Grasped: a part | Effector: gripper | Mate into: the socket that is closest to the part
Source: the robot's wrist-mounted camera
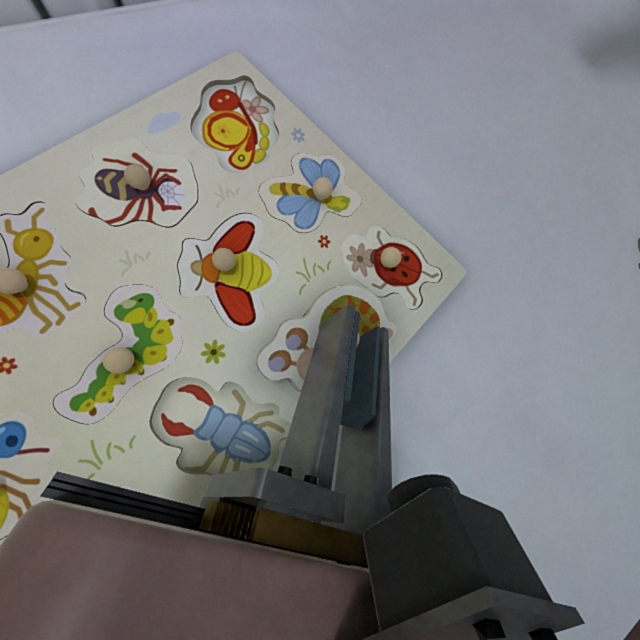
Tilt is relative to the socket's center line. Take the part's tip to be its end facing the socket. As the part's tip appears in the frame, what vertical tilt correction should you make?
Tip tilted down

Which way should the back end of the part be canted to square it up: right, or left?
It should be canted left.

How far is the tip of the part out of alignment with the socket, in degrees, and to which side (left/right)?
11 degrees, left

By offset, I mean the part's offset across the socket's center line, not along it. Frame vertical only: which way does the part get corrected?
Toward the bottom

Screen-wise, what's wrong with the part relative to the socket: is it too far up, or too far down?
It's too far up on the screen.
